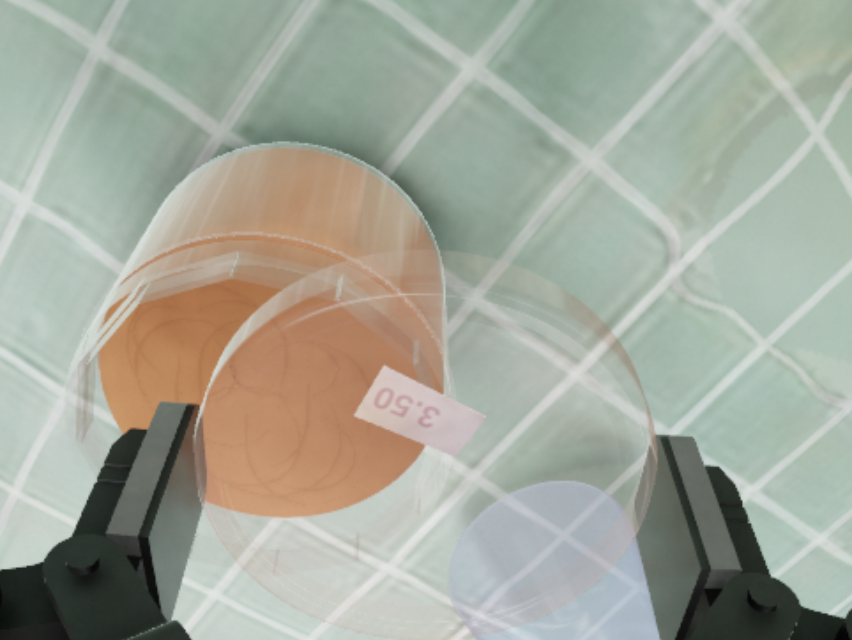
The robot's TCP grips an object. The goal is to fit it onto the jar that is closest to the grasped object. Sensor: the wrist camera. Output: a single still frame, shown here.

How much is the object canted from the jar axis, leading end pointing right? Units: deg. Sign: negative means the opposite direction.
1
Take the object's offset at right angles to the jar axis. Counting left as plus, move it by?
32.5 mm
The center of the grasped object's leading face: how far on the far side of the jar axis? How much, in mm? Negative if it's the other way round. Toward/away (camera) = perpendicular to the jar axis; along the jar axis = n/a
-9.5
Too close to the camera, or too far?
Too close.
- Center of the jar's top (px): (254, 443)
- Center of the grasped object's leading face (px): (425, 454)
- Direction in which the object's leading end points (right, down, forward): [-0.03, -0.55, 0.84]
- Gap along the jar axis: 8.9 mm
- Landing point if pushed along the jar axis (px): (424, 425)
